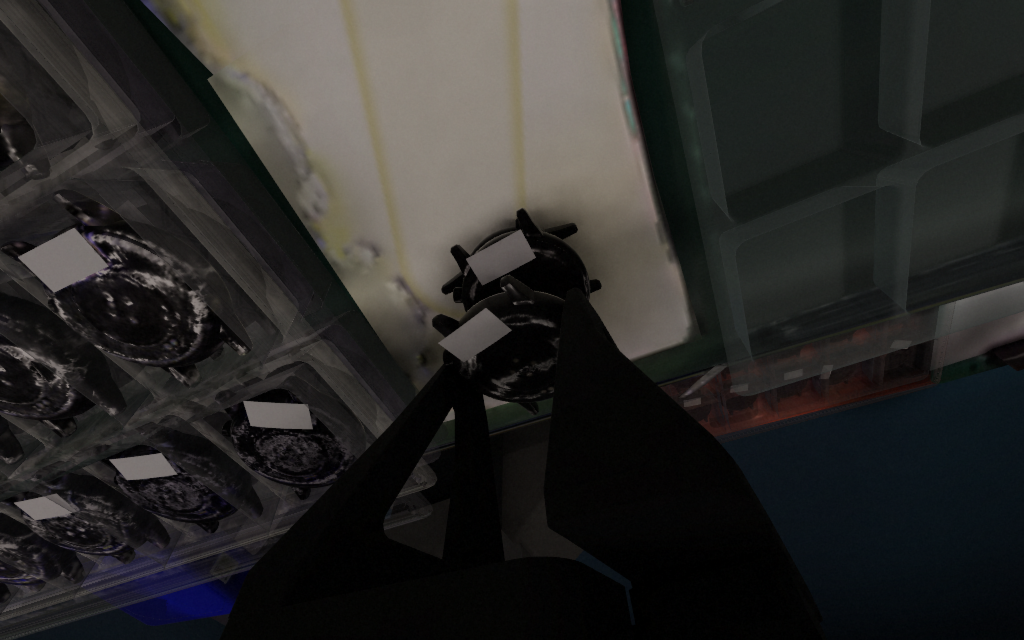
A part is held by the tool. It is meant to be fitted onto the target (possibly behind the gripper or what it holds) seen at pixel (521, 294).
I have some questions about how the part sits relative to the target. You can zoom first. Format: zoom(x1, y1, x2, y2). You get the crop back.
zoom(390, 150, 710, 470)
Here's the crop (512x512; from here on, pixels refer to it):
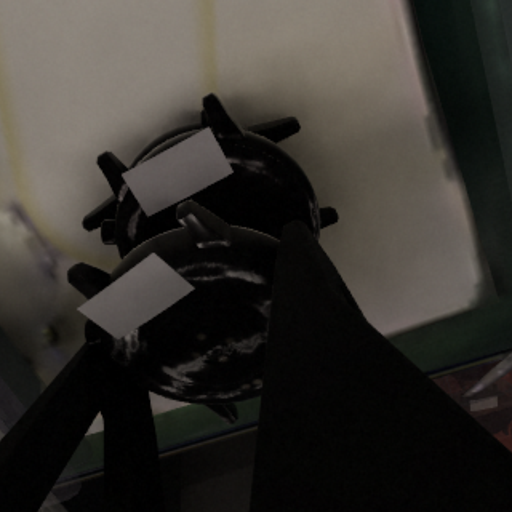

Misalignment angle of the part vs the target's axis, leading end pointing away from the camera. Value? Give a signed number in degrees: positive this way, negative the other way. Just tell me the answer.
-11

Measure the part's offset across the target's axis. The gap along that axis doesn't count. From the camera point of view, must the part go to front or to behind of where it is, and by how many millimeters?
To front, 12.4 mm

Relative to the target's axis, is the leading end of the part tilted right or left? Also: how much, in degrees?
right, 1°

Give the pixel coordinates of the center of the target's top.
(210, 231)

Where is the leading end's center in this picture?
(211, 304)

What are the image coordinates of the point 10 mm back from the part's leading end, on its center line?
(212, 340)

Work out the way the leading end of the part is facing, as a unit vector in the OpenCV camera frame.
[0.00, -0.66, 0.75]

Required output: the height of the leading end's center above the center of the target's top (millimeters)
8.9 mm

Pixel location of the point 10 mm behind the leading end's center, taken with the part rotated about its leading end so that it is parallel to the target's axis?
(212, 333)

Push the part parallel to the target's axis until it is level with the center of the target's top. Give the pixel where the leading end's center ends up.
(210, 282)

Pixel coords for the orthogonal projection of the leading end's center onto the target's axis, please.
(211, 251)

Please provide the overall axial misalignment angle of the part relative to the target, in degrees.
11°
